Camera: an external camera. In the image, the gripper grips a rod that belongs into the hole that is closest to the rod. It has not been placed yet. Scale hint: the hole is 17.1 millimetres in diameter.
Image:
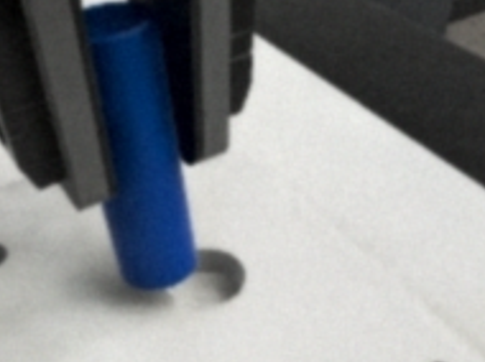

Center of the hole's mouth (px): [204, 275]
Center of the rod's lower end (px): [158, 265]
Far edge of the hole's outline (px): [201, 248]
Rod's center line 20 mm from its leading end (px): [140, 182]
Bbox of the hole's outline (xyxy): [164, 248, 244, 305]
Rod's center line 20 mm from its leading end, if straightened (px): [148, 186]
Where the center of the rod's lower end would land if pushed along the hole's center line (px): [161, 284]
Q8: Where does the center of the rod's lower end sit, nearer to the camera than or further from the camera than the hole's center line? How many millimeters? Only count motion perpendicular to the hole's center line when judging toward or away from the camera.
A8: 2 mm nearer
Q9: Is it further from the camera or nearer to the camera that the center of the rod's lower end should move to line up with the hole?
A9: Further
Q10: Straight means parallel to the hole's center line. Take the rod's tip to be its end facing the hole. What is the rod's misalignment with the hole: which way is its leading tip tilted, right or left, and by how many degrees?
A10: Right, 4.4 degrees
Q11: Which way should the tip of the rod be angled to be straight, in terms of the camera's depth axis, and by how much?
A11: Away from the camera, 4.9°
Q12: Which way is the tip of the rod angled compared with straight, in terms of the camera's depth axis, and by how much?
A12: Toward the camera, 4.9°
